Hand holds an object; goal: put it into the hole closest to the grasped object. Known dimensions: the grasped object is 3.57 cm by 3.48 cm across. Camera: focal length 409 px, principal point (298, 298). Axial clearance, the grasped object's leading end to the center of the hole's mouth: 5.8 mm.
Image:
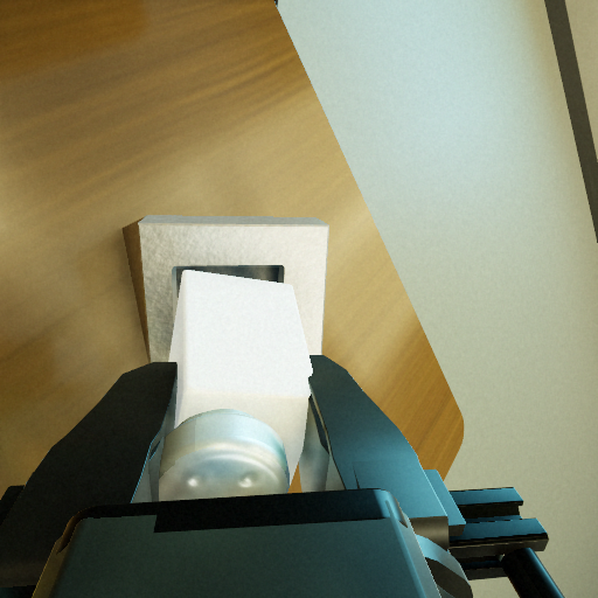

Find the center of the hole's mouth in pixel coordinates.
(229, 317)

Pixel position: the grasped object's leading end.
(229, 323)

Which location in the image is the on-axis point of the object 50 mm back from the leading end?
(236, 433)

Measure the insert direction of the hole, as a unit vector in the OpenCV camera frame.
[-0.18, -0.31, 0.93]

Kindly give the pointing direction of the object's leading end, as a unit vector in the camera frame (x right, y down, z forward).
[-0.18, -0.44, 0.88]

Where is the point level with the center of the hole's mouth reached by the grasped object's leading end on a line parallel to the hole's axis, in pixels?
(229, 317)

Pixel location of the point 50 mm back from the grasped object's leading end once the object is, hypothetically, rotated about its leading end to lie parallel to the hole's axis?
(235, 408)

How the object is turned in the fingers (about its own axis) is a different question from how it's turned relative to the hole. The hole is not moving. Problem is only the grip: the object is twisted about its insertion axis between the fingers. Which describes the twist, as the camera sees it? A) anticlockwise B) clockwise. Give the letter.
B

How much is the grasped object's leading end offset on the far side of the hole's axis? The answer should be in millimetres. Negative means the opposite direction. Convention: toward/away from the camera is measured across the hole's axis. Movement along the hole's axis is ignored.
0

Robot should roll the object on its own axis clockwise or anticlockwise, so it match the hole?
anticlockwise

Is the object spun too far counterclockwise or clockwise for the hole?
Clockwise

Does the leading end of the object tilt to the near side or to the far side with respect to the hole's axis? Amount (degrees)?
near side, 8 degrees

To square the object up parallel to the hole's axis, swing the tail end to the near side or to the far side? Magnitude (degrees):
near side, 8 degrees

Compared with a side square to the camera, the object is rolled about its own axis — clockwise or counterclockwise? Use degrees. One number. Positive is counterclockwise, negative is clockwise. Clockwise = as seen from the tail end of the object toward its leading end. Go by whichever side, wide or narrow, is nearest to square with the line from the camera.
-12

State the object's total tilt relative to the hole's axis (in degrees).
8 degrees
